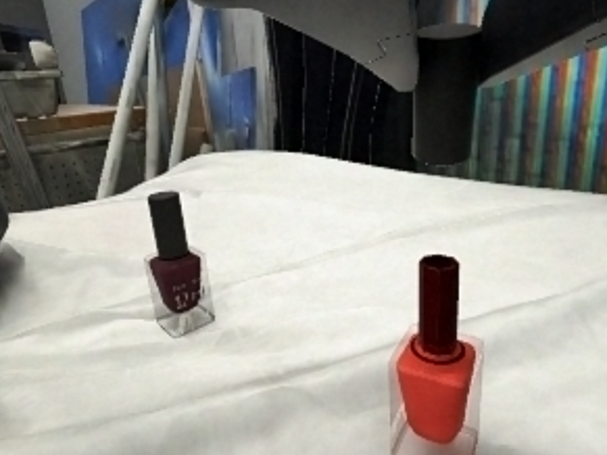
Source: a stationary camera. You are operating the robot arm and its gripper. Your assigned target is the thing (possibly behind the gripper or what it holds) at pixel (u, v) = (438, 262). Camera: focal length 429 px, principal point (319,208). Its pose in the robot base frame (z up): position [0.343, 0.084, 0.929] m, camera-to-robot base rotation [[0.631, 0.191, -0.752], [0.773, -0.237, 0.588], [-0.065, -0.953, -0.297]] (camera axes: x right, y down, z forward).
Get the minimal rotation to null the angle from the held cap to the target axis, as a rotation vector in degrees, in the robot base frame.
[-12, -11, 0]

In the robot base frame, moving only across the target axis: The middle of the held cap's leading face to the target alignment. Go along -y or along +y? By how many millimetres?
-y, 0.6 mm

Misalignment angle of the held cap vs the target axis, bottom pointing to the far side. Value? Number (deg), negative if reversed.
16

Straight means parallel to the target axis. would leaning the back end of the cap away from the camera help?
yes

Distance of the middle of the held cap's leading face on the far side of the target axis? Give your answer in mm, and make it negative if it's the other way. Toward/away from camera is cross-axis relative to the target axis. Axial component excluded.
0.6

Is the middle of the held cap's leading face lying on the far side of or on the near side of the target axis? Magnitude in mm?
far side, 0.6 mm

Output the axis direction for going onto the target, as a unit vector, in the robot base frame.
[0.00, 0.00, -1.00]

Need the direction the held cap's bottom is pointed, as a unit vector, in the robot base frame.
[-0.18, 0.21, -0.96]
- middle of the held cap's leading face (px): (441,153)
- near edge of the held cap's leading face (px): (441,166)
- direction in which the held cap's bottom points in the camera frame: [0.11, 0.83, 0.54]
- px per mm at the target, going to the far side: 1.3
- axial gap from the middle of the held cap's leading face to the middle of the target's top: 35.1 mm
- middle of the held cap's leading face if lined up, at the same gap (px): (440,153)
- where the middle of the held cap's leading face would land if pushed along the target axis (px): (439,261)
